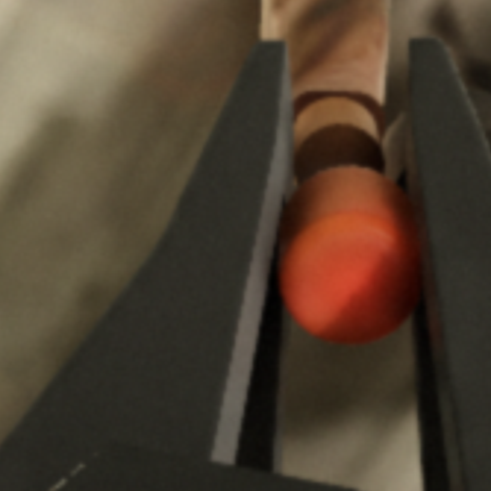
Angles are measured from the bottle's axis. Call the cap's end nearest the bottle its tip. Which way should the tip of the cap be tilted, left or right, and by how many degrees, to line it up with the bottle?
Left, 3 degrees
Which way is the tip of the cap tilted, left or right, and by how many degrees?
Right, 3 degrees
